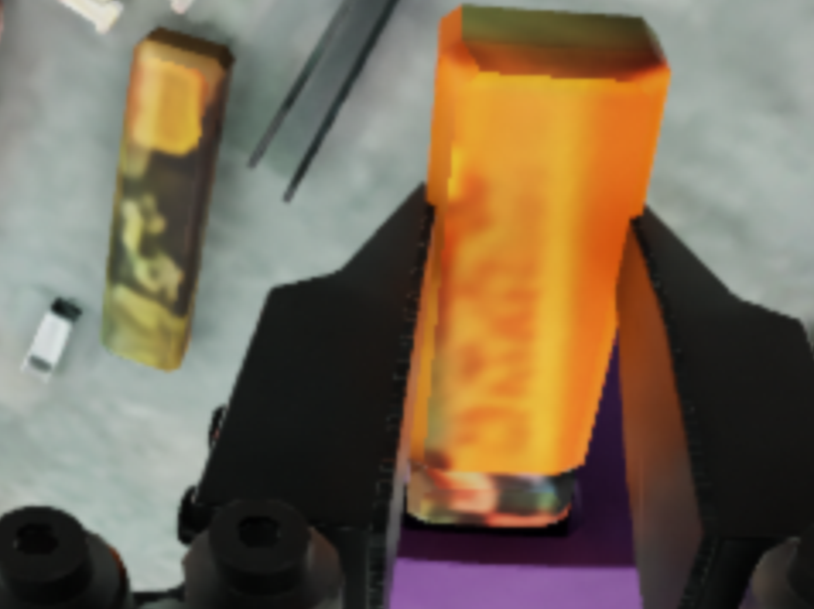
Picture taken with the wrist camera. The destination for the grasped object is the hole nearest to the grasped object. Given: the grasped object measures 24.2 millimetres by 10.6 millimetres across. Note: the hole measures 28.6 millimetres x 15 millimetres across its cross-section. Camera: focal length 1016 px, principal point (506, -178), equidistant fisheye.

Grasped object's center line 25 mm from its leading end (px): (502, 401)
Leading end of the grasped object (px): (485, 504)
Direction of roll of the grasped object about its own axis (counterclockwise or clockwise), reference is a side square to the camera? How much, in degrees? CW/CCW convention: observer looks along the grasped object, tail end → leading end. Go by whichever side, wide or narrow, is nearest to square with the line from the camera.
8.5° counterclockwise
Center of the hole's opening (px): (487, 501)
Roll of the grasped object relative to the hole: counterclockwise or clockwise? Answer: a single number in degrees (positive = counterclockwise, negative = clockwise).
2.1
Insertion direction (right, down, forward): [-0.09, 0.99, 0.11]
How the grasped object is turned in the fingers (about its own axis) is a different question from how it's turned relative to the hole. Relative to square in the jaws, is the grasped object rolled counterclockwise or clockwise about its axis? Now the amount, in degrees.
3.6° counterclockwise
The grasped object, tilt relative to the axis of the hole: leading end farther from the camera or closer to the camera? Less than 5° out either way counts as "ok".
Farther
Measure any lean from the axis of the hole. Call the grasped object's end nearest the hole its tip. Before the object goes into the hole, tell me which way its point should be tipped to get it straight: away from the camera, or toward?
Toward
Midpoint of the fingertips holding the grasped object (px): (527, 203)
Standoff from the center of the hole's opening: 1.6 mm
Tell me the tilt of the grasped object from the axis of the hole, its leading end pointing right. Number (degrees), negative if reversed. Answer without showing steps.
-1.5
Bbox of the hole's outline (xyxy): [390, 462, 582, 537]
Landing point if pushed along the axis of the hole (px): (484, 511)
